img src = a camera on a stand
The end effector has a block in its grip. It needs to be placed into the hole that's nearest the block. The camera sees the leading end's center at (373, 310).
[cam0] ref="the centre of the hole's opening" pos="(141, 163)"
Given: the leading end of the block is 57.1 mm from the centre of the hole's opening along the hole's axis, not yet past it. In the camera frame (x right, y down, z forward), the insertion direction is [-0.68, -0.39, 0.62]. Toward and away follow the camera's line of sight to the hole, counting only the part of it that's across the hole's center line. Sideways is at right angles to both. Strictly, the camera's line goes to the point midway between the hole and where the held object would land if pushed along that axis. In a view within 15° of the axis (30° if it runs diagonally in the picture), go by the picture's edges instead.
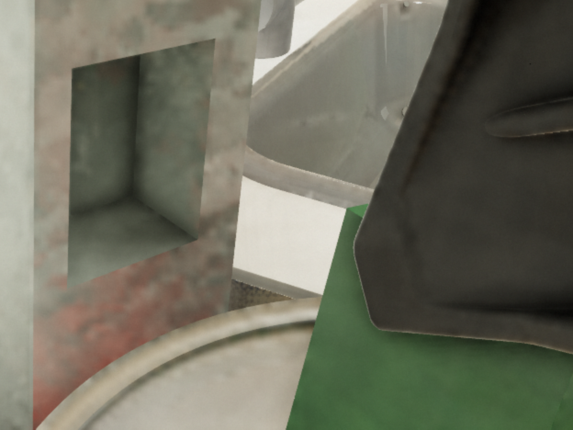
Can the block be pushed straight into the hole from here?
No. Roll the block 8 deg anticlockwise, as seen from its tail end. Then slide it straight in.

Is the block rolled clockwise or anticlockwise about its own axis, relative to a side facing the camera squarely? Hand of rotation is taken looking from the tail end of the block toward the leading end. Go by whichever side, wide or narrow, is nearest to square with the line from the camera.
anticlockwise

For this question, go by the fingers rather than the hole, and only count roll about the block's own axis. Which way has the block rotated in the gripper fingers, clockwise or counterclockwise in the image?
Clockwise

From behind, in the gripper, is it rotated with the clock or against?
with

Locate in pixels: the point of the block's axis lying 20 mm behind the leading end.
(478, 382)

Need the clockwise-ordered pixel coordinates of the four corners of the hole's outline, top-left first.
(71, 68), (215, 38), (197, 239), (67, 288)

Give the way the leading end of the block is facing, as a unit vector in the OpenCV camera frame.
[-0.67, -0.41, 0.62]

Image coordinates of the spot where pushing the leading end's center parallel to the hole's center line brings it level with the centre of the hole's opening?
(142, 162)

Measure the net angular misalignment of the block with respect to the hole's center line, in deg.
1
